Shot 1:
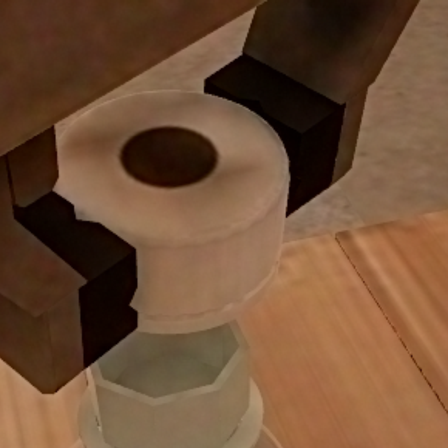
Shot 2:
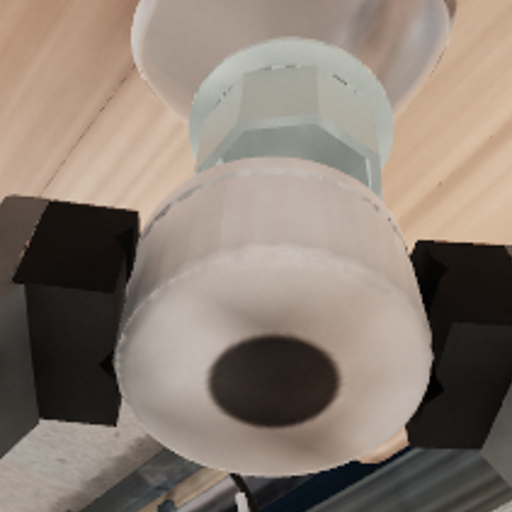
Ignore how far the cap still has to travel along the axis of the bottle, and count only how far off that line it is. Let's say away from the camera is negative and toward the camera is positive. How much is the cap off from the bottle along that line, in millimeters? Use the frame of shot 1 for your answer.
-1 mm
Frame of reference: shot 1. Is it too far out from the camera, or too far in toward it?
Too far out from the camera, 1 mm.
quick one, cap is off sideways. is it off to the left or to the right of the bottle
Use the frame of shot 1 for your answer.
to the right
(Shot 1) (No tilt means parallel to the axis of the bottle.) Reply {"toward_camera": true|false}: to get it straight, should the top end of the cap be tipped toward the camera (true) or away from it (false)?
{"toward_camera": false}
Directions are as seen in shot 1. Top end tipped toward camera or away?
toward
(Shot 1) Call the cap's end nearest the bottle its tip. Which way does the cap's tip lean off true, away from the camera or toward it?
Away
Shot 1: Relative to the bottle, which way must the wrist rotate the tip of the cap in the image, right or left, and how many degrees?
Right, 3.0 degrees
